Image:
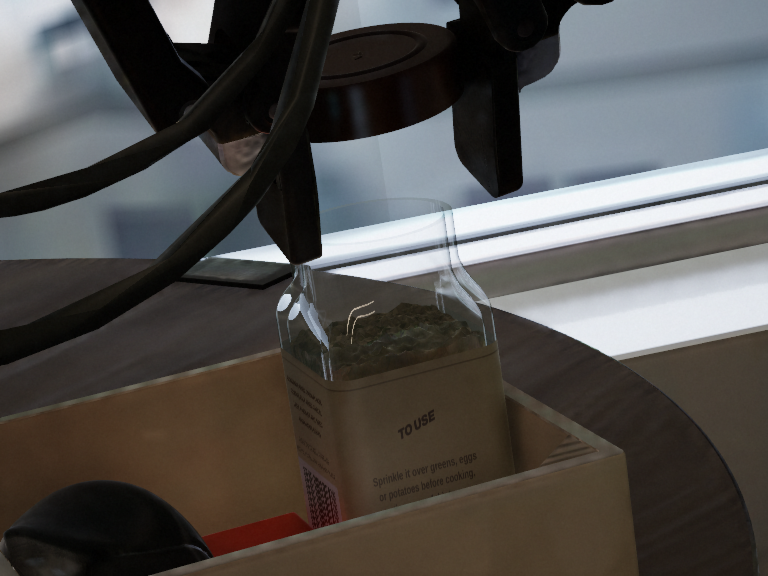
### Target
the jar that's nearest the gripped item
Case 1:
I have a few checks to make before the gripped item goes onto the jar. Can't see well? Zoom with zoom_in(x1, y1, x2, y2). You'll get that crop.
zoom_in(260, 20, 570, 330)
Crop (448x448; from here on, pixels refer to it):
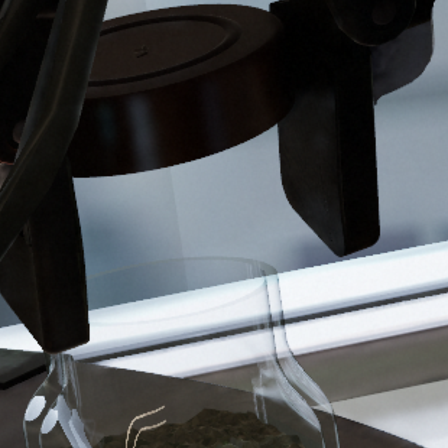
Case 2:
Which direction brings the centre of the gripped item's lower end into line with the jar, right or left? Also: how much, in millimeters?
left, 3 mm
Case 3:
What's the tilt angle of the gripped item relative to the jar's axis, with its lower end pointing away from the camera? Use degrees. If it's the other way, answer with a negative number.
+5
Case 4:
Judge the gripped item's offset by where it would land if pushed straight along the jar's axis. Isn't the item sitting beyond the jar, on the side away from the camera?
No
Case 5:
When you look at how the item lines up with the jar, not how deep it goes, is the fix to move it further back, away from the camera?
Yes
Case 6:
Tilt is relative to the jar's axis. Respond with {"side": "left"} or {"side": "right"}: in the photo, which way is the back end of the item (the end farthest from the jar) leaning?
{"side": "left"}
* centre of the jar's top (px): [157, 290]
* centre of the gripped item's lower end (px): [155, 125]
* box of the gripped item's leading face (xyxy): [15, 76, 295, 178]
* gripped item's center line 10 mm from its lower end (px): [142, 64]
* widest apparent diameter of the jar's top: 244 px
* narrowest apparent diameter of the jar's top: 61 px
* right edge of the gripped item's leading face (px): [296, 96]
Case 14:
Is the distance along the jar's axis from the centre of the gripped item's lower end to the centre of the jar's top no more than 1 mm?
no
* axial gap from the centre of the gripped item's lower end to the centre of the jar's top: 27 mm
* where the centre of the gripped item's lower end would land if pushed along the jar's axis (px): [180, 294]
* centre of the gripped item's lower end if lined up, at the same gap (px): [132, 122]
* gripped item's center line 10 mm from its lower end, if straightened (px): [146, 62]
